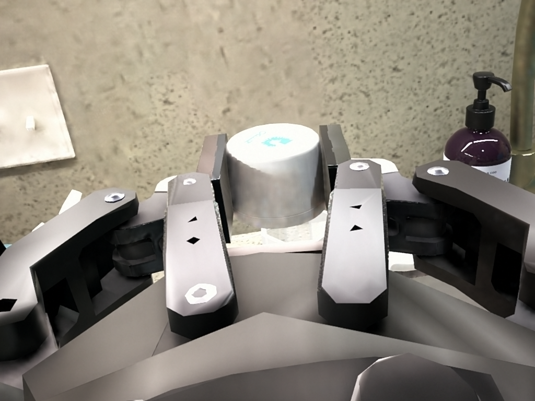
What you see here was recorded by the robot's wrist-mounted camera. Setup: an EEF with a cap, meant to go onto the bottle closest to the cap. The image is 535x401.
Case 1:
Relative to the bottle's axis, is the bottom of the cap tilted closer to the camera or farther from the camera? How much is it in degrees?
farther, 0.6°
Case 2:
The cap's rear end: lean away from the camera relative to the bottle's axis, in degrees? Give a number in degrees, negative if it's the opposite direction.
-0.6
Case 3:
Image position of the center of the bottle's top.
(297, 224)
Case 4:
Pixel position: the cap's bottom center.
(278, 203)
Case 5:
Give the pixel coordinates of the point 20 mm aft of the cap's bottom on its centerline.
(273, 149)
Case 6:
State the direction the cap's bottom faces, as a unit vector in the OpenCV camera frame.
[0.10, 0.87, 0.48]
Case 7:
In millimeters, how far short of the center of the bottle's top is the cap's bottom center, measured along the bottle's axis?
10 mm
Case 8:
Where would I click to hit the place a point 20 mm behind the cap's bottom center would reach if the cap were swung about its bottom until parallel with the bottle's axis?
(273, 148)
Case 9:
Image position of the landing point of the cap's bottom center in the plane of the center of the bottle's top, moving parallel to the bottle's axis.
(281, 228)
